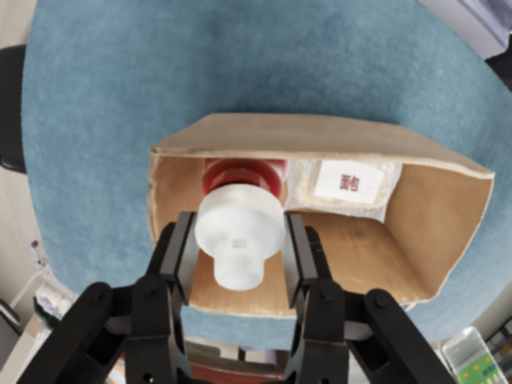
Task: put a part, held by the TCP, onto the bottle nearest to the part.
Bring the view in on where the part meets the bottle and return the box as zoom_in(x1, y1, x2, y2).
zoom_in(180, 140, 340, 300)
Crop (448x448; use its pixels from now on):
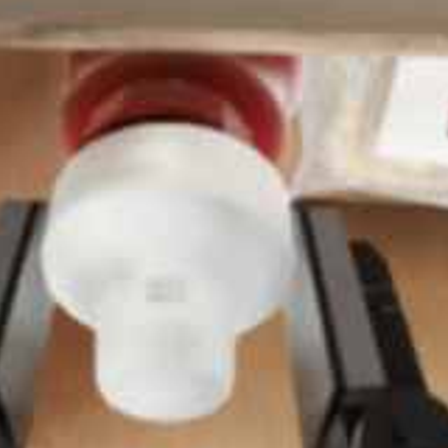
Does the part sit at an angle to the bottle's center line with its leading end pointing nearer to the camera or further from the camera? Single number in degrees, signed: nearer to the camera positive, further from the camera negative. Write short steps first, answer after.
If it were straight, the part would be seen about 33° from end-on
It's seen about 47° from end-on
Its back end leans 47 - 33 = 14° further from the camera, so its leading end points nearer to the camera
Answer: 14
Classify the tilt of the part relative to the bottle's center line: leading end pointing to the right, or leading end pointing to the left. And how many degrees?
4° left
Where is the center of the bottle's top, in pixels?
[161, 194]
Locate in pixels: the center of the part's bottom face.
[170, 213]
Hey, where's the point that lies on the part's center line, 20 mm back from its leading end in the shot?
[167, 306]
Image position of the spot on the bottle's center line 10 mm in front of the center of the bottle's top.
[156, 223]
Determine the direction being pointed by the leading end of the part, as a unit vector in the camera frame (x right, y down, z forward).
[-0.02, -0.65, 0.76]
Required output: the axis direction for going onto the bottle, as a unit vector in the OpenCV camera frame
[0.02, -0.45, 0.89]
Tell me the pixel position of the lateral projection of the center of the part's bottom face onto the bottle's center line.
[158, 212]
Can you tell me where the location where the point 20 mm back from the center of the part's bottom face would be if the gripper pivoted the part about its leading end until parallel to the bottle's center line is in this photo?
[160, 284]
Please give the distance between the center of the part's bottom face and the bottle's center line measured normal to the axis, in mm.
2.1
